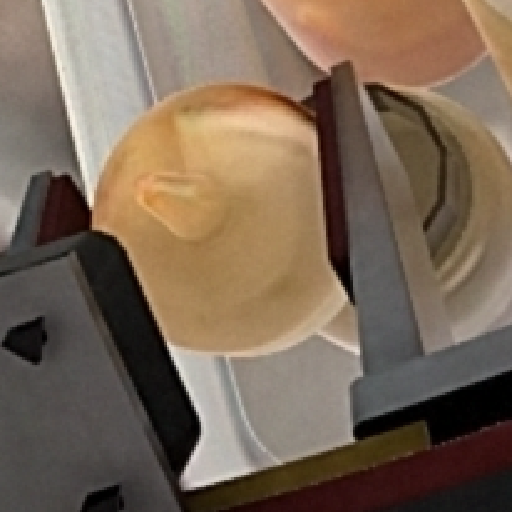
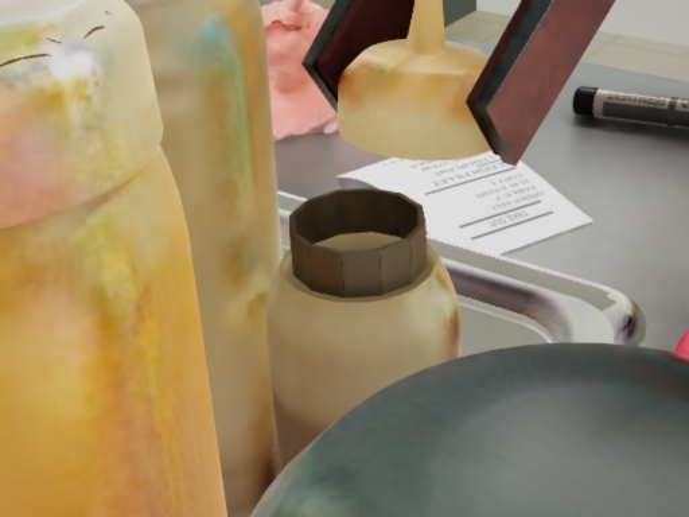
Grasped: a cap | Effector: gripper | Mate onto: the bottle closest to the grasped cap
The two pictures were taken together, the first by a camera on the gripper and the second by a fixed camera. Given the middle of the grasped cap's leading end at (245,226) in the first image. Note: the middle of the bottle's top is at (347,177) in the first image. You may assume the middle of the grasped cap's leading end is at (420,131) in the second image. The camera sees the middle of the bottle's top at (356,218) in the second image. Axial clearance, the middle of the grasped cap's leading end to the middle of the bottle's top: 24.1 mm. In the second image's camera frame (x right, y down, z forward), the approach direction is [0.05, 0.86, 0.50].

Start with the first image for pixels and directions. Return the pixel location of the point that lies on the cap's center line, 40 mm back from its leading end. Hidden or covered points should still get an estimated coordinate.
(147,188)

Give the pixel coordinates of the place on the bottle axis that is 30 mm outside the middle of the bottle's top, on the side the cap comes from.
(299,129)

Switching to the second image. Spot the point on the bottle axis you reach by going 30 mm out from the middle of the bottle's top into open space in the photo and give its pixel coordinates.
(350,112)

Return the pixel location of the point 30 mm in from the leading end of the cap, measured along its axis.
(427,14)

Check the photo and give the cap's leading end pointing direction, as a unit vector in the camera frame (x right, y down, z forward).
[-0.03, 0.89, 0.45]

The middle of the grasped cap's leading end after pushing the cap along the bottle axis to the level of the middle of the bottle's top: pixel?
(422,216)

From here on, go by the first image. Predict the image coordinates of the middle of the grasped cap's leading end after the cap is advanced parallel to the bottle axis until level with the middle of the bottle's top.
(289,256)

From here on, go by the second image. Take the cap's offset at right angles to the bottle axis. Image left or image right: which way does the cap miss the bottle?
Image right

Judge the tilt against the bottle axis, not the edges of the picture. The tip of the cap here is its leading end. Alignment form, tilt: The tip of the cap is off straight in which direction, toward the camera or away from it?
The tip is off straight by 4° toward the camera.

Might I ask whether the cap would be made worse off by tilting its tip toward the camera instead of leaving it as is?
Yes

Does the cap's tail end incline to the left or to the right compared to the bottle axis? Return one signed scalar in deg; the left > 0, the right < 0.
-5
